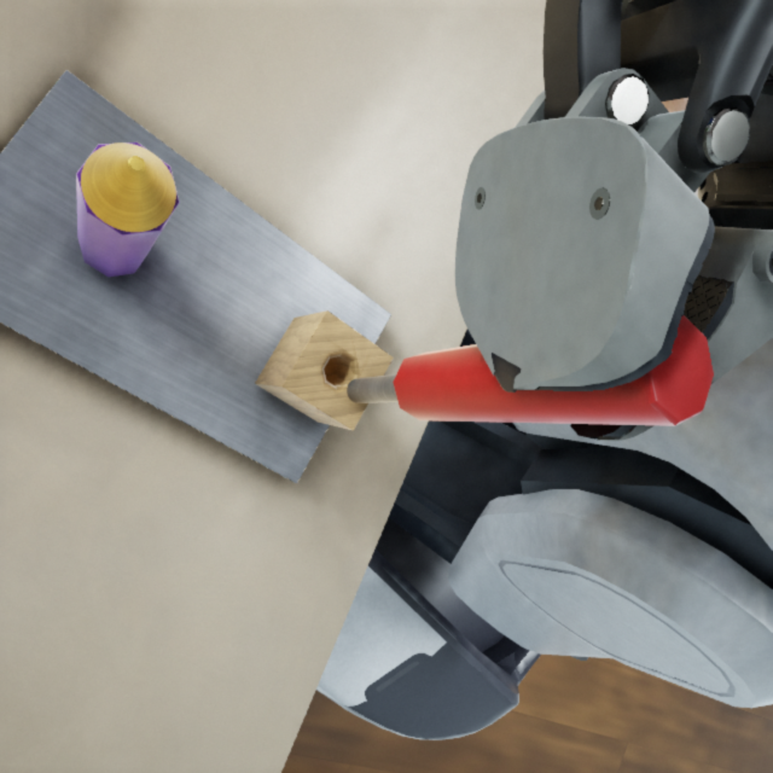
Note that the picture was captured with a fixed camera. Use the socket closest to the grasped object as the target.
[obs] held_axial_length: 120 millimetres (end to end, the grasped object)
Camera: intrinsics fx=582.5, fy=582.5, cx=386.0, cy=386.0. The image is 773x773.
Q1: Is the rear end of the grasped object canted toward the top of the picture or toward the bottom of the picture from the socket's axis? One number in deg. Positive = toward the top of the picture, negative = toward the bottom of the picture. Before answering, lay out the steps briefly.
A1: Leading end at (357, 390)
50 mm back along its center line: (440, 385)
If it were straight, that would be at (435, 398)
The difference has a component of 13.9 px toward the top of the picture
At about 3.7 px/mm, that's 13.9 / 3.7 = 3.8 mm
Its rear end leans asin(3.8 / 50) = 4° that way, so its leading end points toward the bottom of the picture
So: 4
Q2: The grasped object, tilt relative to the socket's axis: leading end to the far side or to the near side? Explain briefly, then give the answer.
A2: If it were straight, the grasped object would be seen about 25° from end-on
It's seen about 27° from end-on
Its rear end leans 27 - 25 = 2° to the far side, so its leading end points to the near side
So: Near side
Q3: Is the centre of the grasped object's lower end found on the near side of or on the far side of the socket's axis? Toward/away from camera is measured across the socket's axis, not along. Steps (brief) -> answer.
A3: Leading end at (357, 390), socket at (340, 371)
Gap along the axis ≈ 0.6 mm
Pushed straight in, it lands at (356, 390)
Its miss has a component of 16.9 px to the far side
Scale that way ≈ 2.66 px/mm
Offset = 16.9 / 2.66 = 6.4 mm
So: Far side
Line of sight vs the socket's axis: 23°
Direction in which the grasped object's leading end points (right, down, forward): [-0.50, 0.04, 0.87]
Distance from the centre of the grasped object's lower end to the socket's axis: 9.0 mm
